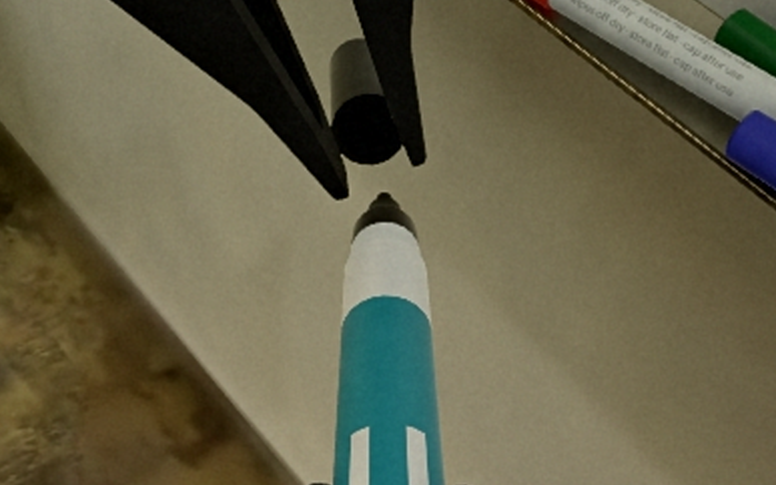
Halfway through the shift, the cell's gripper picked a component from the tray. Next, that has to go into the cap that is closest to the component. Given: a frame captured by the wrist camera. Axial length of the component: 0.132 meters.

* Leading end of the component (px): [384, 196]
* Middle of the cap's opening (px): [369, 130]
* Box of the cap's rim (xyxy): [338, 100, 399, 158]
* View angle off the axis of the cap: 24°
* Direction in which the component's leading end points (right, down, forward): [-0.05, -0.60, 0.80]
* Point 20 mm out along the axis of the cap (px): [375, 169]
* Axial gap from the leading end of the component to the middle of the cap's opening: 22.0 mm
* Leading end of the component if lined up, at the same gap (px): [376, 173]
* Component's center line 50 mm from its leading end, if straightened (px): [406, 328]
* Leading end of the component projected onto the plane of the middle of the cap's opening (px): [376, 152]
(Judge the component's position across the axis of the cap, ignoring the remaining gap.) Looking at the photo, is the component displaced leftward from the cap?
No
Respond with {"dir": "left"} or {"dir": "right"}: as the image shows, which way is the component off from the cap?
{"dir": "right"}
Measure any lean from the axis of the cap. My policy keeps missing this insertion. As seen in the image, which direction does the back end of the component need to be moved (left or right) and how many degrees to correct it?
Right, 4 degrees
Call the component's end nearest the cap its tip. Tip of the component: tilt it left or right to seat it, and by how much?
Left by 4°
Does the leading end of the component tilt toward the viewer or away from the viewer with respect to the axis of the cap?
Away
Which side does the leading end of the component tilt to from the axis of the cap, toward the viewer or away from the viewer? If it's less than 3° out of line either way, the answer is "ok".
Away
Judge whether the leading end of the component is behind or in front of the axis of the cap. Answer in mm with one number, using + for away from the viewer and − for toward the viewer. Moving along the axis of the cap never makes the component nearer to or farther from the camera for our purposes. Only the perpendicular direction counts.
+5.7
